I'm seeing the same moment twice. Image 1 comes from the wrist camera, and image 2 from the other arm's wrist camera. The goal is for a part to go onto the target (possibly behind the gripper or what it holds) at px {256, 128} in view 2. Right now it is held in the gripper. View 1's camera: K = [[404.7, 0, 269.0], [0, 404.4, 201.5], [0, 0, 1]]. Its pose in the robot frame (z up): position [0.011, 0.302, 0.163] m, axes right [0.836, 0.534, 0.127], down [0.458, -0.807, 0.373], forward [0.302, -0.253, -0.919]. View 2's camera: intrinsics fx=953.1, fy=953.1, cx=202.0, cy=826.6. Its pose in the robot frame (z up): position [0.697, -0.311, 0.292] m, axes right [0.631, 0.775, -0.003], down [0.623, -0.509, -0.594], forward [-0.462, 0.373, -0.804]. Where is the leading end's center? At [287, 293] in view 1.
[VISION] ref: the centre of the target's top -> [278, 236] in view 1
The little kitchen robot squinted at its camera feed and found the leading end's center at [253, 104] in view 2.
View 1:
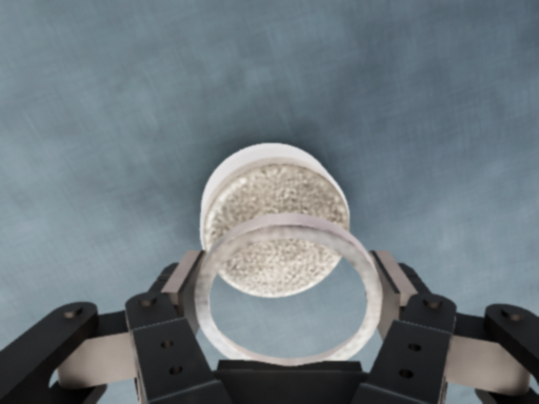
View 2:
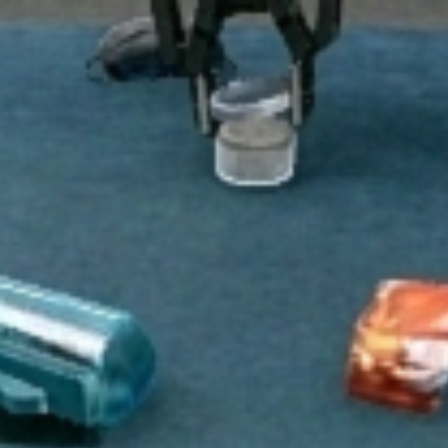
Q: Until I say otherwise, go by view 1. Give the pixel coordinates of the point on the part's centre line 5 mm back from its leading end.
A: [287, 302]
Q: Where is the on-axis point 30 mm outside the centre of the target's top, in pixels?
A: [293, 280]
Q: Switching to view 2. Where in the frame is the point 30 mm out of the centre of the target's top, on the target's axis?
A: [258, 79]
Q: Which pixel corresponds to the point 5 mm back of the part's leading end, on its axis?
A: [252, 96]
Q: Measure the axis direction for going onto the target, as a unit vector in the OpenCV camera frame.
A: [0.00, 0.59, 0.80]
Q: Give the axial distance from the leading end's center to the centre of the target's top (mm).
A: 18 mm
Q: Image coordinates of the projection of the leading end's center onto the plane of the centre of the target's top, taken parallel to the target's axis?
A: [252, 134]
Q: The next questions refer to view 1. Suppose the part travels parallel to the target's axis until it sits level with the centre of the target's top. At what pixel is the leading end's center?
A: [279, 265]
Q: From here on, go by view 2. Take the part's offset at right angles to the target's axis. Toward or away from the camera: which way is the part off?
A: Toward the camera
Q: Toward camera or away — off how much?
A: 12 mm toward the camera.
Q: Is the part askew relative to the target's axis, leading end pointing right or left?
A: Right
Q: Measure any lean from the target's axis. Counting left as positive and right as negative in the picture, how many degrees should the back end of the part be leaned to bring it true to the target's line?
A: -10°
